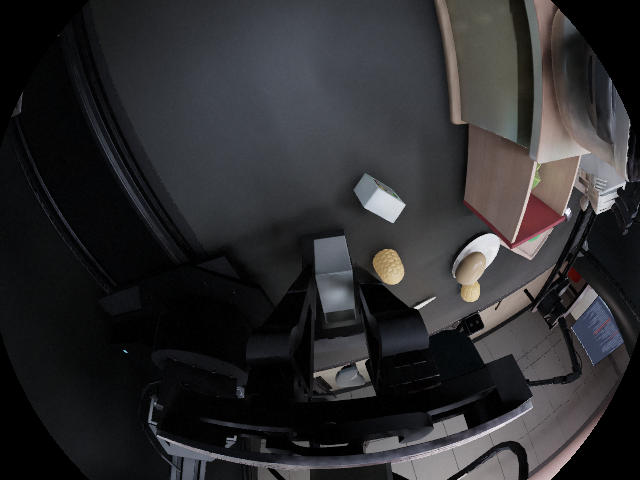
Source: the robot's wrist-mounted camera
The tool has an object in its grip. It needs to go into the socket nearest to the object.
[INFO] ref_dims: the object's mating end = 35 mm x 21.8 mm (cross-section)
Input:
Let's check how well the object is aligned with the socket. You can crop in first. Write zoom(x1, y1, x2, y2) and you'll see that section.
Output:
zoom(280, 230, 420, 370)
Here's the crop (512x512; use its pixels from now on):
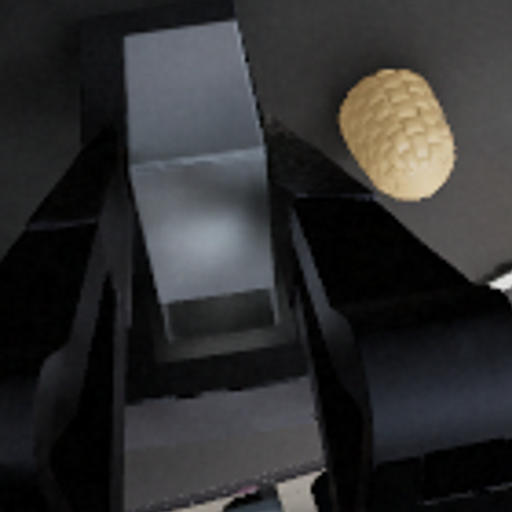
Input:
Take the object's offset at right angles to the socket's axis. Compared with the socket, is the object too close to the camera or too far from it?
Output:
Too close
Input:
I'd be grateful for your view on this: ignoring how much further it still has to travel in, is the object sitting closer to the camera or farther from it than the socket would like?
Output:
closer
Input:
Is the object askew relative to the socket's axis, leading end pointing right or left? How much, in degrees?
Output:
0°
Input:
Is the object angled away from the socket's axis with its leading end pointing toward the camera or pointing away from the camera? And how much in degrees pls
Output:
toward, 2°
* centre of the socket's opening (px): (213, 260)
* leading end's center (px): (208, 226)
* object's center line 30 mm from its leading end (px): (191, 113)
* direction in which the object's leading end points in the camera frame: [0.14, 0.79, 0.59]
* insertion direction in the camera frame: [0.14, 0.78, 0.62]
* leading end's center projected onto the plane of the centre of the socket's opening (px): (213, 266)
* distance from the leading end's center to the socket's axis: 1.6 mm
